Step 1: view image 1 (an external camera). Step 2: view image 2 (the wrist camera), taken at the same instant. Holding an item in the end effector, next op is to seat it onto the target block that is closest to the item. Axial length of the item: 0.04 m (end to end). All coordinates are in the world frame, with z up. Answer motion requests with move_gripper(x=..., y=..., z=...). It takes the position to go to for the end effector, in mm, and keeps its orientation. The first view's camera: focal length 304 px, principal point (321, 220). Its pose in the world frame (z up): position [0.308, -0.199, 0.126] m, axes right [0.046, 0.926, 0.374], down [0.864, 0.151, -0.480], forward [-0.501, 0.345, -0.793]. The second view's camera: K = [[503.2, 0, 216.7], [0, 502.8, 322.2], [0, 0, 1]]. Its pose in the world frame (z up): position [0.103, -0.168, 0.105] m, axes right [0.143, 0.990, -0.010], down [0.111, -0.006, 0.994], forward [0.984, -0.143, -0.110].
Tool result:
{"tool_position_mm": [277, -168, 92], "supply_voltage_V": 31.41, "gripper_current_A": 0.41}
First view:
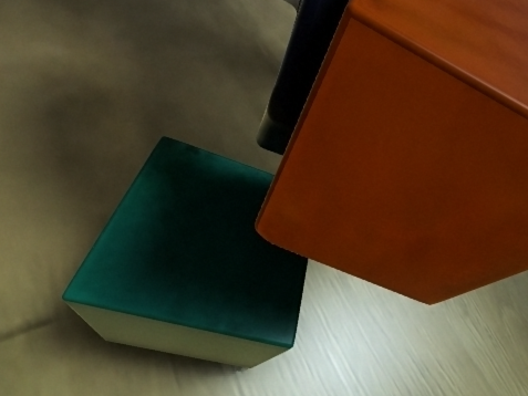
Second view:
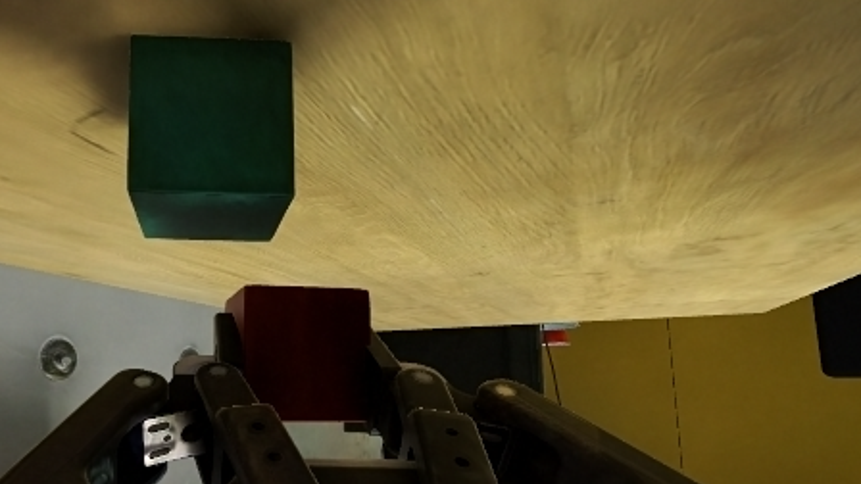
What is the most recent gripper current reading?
0.41 A

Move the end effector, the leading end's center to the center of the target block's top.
move_gripper(x=276, y=-195, z=66)
